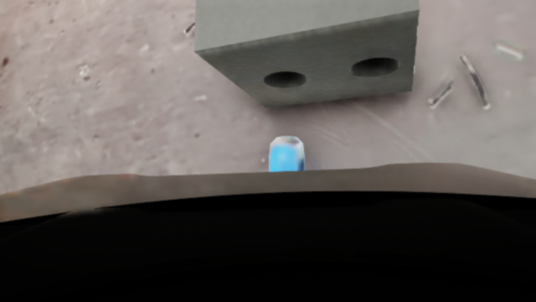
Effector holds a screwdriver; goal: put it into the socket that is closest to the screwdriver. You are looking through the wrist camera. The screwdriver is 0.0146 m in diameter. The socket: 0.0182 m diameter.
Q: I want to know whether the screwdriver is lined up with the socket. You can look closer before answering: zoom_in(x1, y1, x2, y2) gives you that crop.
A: zoom_in(210, 60, 360, 210)
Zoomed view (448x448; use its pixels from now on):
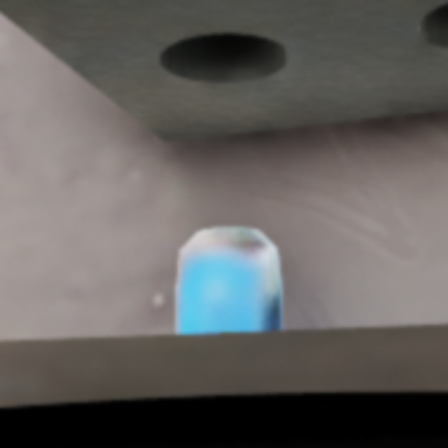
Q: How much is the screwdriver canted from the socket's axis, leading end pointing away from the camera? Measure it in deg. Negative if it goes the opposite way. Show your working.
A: If it were straight, the screwdriver would be seen about 78° from end-on
It's seen about 79° from end-on
Its back end leans 79 - 78 = 1° further from the camera, so its leading end points nearer to the camera
Final answer: -1
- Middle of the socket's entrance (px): (224, 59)
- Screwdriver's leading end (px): (228, 229)
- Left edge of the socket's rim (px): (159, 60)
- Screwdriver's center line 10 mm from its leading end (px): (229, 301)
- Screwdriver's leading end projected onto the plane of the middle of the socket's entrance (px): (226, 65)
